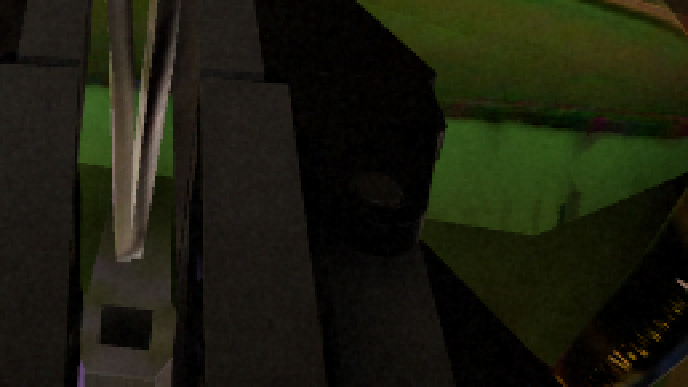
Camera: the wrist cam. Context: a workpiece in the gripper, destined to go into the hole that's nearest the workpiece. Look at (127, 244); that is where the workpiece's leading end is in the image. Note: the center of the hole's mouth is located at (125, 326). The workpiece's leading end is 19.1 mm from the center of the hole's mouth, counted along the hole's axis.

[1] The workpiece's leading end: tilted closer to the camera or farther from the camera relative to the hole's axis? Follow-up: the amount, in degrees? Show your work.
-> If it were straight, the workpiece would be seen about 46° from end-on
It's seen about 38° from end-on
Its tail end leans 46 - 38 = 8° closer to the camera, so its leading end points farther from the camera
Final answer: farther, 8°

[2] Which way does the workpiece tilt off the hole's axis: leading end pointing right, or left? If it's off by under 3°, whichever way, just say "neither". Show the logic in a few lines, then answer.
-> Leading end at (127, 244)
30 mm back along its center line: (134, 104)
If it were straight, that would be at (133, 85)
The difference has a component of 2.2 px right
At about 7.15 px/mm, that's 2.2 / 7.15 = 0.3 mm
Its tail end leans asin(0.3 / 30) = 1° that way, so its leading end points left
Final answer: neither

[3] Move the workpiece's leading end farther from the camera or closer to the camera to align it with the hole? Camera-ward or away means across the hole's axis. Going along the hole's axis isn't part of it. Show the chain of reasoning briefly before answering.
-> Leading end at (127, 244), hole at (125, 326)
Gap along the axis ≈ 19.1 mm
Pushed straight in, it lands at (124, 334)
Its miss has a component of 7.3 px closer to the camera
Scale that way ≈ 4.87 px/mm
Offset = 7.3 / 4.87 = 1.5 mm
Final answer: farther
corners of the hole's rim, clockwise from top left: (101, 304), (153, 310), (149, 350), (95, 344)
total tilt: 8°
